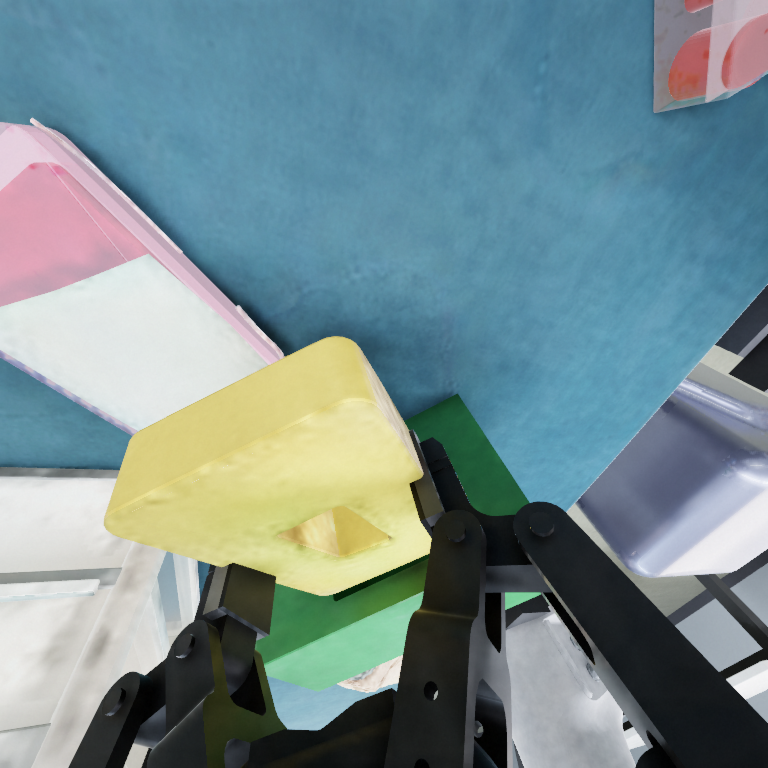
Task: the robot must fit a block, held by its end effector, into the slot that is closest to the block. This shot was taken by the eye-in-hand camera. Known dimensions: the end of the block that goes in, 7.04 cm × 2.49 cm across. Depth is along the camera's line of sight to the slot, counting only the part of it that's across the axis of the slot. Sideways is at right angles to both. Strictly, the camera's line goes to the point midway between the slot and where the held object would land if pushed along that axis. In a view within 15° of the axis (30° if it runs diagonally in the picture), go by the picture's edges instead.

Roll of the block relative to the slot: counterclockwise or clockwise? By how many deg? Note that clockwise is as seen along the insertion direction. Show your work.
Across its leading end, its midline runs from (331, 566) to (448, 514)
Matched to the slot, that would run from (332, 567) to (447, 513)
So it's rolled about 1° clockwise
Final answer: 1° clockwise
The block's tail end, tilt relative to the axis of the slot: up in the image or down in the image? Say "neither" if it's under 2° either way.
down
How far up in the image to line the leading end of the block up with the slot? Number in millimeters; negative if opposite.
0.0
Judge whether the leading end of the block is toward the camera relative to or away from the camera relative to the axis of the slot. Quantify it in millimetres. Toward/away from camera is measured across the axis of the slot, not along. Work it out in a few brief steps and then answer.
Leading end at (389, 541), slot at (393, 545)
Gap along the axis ≈ 10.1 mm
Pushed straight in, it lands at (397, 550)
Its miss has a component of 5.9 px toward the camera
Scale that way ≈ 1.79 px/mm
Offset = 5.9 / 1.79 = 3.3 mm
Final answer: 3.3 mm toward
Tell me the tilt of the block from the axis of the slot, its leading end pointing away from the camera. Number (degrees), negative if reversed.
+10
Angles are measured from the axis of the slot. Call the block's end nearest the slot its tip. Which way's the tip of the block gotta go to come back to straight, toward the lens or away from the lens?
Toward
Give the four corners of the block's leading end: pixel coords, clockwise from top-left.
(328, 540), (438, 490), (459, 541), (336, 595)
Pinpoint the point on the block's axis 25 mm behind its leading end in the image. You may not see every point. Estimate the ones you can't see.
(367, 525)
